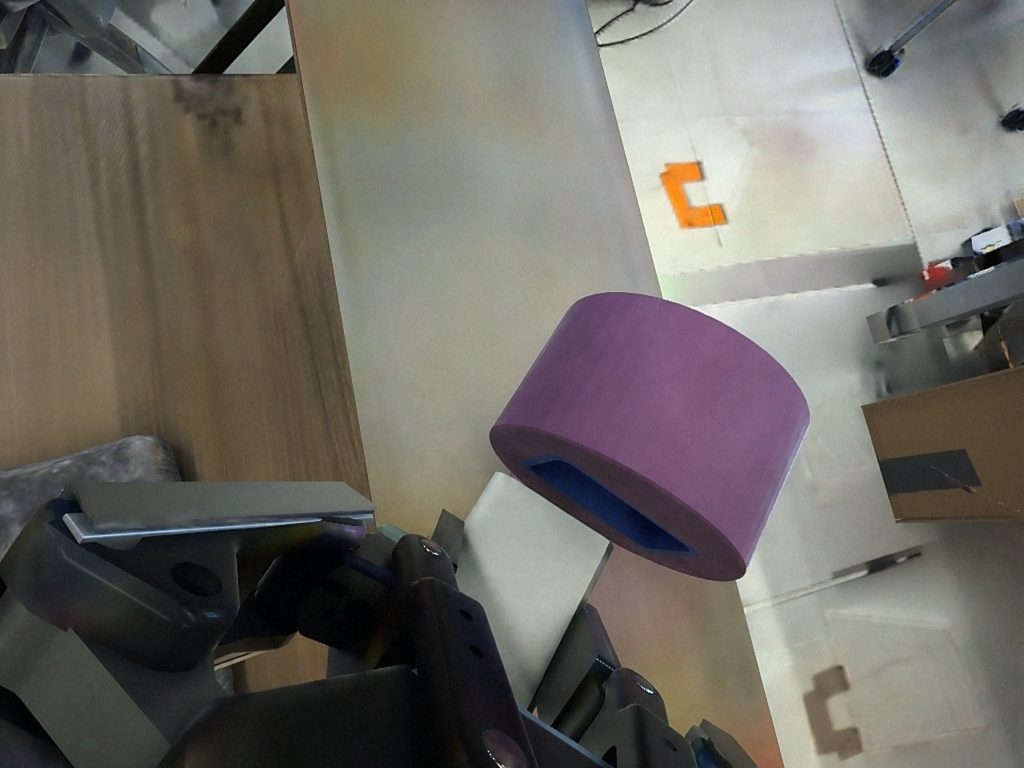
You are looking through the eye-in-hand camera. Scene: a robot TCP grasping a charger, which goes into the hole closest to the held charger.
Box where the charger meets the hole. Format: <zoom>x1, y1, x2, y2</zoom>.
<zoom>360, 290, 810, 740</zoom>
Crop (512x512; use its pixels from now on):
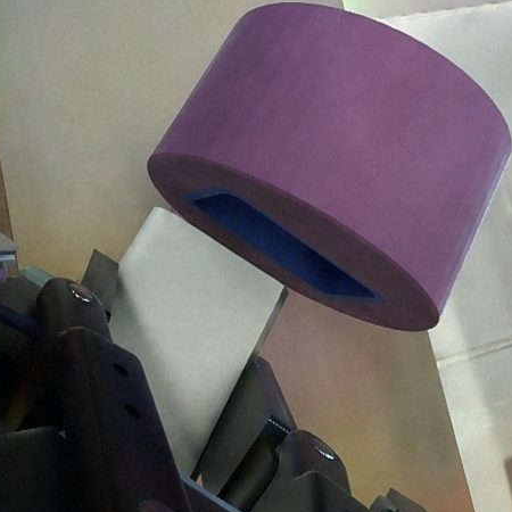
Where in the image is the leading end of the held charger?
(215, 253)
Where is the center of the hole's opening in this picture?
(280, 247)
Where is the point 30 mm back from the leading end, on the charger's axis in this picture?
(152, 364)
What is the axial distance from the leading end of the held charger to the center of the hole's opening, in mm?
6 mm
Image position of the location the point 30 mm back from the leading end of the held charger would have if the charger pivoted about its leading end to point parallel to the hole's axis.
(151, 363)
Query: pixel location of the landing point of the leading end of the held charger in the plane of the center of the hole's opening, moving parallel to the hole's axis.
(227, 231)
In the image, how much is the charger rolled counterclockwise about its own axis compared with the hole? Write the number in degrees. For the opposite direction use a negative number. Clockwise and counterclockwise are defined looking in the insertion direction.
+12
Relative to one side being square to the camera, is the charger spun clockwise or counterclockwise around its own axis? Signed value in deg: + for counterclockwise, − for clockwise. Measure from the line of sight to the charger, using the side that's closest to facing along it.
-5
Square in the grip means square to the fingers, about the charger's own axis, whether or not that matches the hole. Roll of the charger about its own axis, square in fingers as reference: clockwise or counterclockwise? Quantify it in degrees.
Counterclockwise, 8°
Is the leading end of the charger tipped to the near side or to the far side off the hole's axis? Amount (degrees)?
Far side, 3°
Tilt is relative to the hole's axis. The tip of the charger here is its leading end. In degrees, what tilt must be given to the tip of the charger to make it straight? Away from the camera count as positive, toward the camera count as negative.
-3°
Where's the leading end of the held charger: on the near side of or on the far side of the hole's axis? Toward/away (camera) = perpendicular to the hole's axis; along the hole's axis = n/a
Far side
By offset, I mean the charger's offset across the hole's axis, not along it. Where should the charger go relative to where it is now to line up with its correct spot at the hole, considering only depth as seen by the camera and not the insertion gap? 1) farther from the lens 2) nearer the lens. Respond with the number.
2
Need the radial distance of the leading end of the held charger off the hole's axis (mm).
18 mm
